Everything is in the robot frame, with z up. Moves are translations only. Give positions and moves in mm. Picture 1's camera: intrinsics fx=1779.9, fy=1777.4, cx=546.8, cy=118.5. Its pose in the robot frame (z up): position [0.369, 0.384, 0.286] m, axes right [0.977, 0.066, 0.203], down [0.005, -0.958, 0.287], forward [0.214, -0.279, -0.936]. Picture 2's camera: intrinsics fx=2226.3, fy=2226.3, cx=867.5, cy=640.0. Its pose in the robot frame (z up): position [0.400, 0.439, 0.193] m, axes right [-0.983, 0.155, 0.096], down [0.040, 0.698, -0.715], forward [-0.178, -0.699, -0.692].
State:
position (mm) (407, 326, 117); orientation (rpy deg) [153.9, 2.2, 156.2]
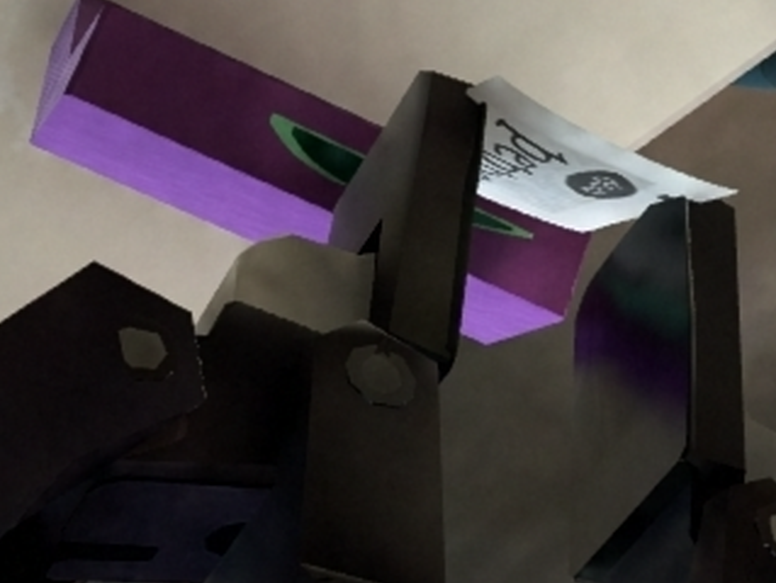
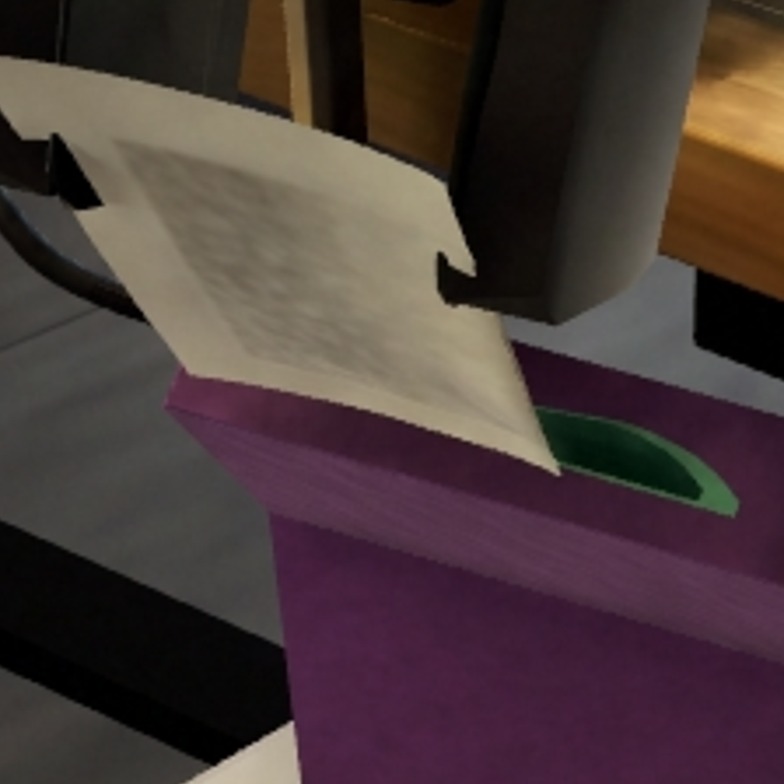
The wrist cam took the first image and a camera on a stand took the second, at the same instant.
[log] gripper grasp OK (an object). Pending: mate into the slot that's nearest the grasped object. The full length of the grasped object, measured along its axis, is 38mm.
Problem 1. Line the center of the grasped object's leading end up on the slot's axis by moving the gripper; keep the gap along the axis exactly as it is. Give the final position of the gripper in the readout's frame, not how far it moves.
(399, 327, 119)

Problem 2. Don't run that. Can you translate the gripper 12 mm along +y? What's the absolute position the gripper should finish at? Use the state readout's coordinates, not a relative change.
(407, 338, 117)
